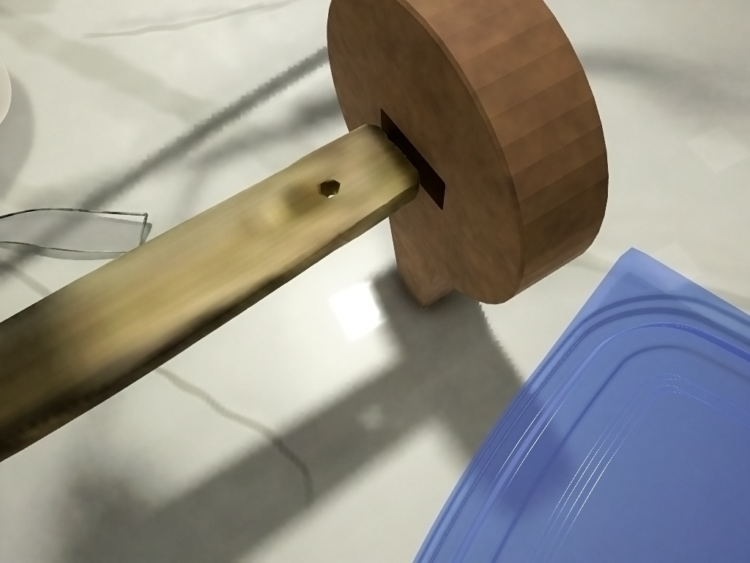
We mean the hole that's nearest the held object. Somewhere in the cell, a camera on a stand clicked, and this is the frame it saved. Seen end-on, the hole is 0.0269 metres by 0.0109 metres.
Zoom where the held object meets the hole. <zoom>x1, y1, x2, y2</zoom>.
<zoom>20, 0, 480, 460</zoom>
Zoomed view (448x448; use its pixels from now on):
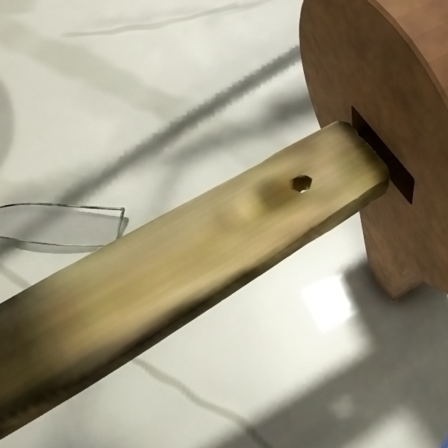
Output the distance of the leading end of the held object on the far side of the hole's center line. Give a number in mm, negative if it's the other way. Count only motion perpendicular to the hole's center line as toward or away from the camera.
0.8
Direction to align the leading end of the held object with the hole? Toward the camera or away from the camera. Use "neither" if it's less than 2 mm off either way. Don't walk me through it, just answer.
neither
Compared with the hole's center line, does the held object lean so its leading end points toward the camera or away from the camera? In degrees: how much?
Toward, 1°
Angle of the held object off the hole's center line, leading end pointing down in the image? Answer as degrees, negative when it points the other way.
-1
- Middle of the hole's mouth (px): (381, 154)
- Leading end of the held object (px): (370, 151)
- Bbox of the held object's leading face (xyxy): [348, 116, 393, 187]
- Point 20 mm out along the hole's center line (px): (310, 193)
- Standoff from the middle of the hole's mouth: 1.8 mm
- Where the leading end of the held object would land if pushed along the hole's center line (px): (376, 148)
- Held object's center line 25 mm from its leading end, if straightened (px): (281, 199)
